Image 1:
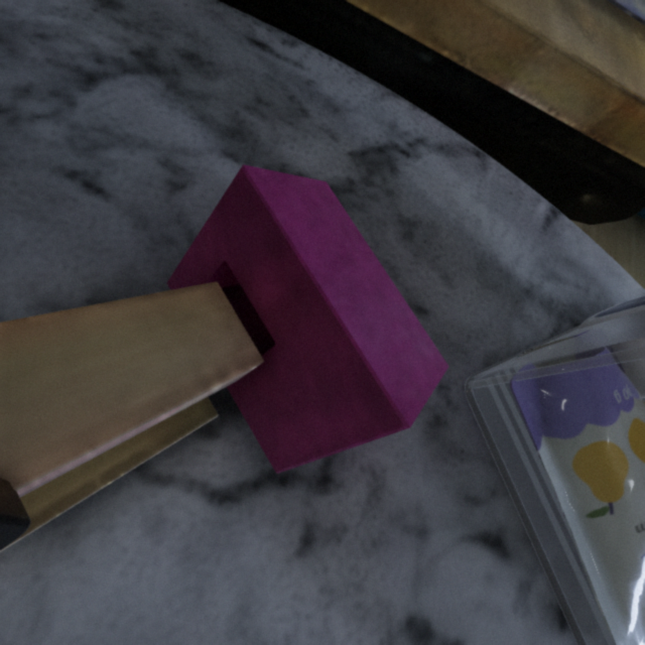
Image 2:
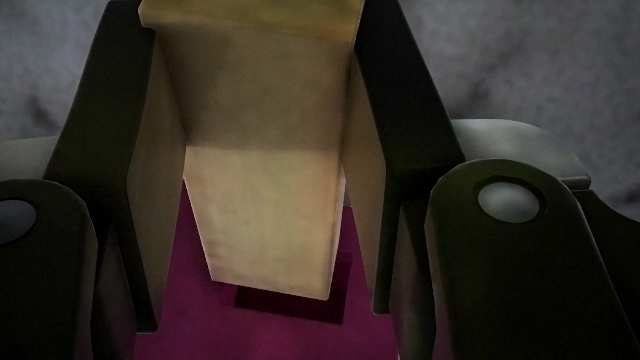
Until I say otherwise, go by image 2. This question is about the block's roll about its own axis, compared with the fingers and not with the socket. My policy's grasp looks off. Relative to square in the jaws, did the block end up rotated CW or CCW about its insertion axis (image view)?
CW

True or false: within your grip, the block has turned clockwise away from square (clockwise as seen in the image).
True

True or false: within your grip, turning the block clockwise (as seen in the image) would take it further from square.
True

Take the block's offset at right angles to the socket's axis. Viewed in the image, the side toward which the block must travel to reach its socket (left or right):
Right

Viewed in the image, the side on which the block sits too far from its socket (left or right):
Left

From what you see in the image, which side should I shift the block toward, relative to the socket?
The right

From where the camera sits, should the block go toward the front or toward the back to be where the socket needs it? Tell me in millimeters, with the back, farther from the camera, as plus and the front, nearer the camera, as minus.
-3.1 mm
